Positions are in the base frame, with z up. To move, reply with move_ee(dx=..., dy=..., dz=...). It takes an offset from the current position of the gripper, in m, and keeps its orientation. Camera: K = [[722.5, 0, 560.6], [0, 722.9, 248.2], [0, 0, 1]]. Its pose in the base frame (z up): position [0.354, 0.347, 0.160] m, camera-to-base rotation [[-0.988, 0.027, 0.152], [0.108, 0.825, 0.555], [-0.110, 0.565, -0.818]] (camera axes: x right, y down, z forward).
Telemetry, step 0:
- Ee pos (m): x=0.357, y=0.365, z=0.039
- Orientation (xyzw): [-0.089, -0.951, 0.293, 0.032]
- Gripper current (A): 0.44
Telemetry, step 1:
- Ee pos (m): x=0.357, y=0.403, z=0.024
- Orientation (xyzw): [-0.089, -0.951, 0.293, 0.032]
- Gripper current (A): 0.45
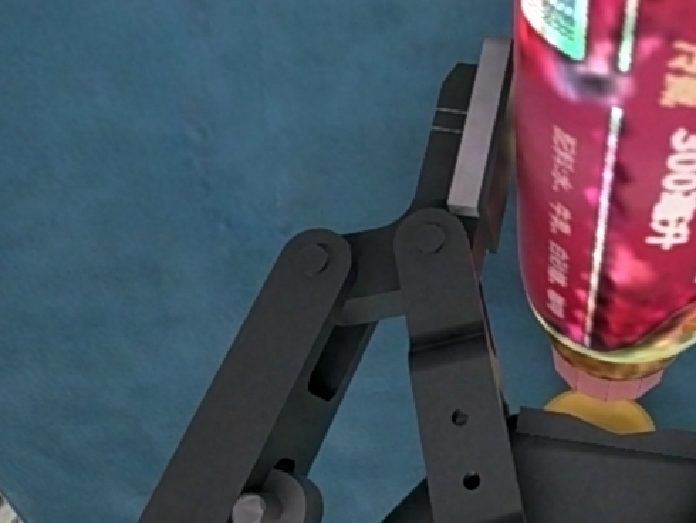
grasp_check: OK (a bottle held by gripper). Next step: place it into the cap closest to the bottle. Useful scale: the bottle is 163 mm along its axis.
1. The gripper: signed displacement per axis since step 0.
x=0.000, y=0.038, z=-0.015
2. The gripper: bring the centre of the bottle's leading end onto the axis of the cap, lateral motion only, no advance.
move_ee(dx=0.000, dy=0.000, dz=-0.003)
